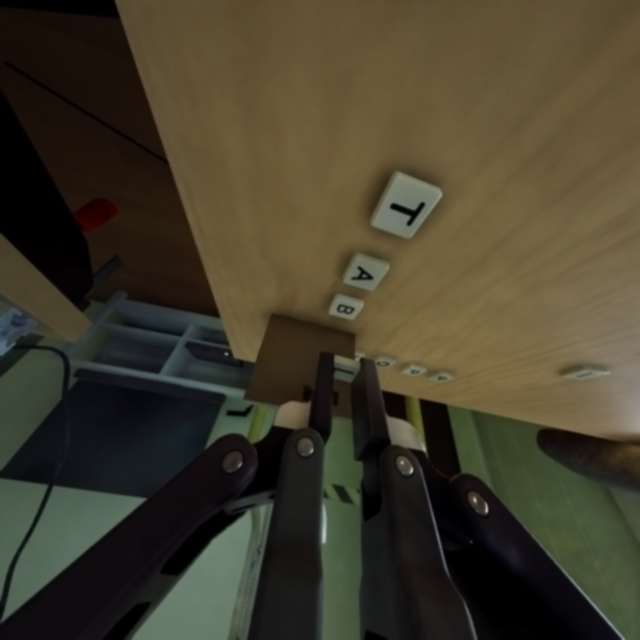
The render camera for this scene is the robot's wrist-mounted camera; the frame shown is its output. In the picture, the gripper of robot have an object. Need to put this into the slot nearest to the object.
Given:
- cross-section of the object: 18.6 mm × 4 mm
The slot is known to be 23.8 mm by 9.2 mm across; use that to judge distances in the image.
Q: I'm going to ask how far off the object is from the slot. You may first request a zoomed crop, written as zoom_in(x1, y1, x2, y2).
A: zoom_in(280, 330, 380, 430)
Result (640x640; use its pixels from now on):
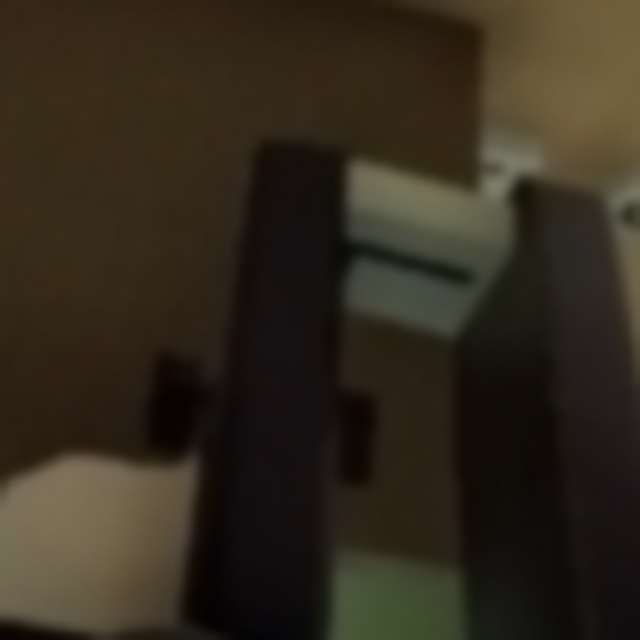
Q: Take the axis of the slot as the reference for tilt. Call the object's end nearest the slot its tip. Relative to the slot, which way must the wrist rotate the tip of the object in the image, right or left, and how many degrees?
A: Left, 7 degrees
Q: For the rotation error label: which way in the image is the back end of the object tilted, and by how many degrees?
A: Left, 7°
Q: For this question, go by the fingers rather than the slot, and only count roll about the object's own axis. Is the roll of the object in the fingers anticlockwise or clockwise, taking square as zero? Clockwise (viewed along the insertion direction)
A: Clockwise
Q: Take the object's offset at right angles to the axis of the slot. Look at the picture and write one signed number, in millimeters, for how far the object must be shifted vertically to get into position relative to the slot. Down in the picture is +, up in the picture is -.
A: +5.6 mm
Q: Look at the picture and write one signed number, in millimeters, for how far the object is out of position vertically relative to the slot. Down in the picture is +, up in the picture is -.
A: -5.6 mm
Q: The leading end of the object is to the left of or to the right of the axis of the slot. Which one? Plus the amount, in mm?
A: Right, 3.1 mm
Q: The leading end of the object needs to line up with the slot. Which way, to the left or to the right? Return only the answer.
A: Left
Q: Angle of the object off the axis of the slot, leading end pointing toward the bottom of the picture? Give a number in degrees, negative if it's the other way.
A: 6
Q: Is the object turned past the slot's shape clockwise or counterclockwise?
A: clockwise
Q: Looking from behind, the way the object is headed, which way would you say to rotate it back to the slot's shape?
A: Counterclockwise.
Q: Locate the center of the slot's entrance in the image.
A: [263, 420]
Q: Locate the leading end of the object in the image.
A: [376, 296]
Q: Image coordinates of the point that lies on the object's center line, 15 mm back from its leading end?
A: [417, 222]
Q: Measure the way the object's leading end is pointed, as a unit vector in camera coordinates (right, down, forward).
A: [-0.13, 0.61, 0.78]
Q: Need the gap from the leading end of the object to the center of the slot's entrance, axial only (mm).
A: 26.5 mm
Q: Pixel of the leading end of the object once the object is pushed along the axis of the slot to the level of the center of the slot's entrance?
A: [291, 364]
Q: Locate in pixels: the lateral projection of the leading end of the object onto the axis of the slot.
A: [345, 360]
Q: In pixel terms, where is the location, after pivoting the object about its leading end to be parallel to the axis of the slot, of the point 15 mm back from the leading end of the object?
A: [442, 243]
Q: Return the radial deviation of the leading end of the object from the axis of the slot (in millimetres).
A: 6.4 mm
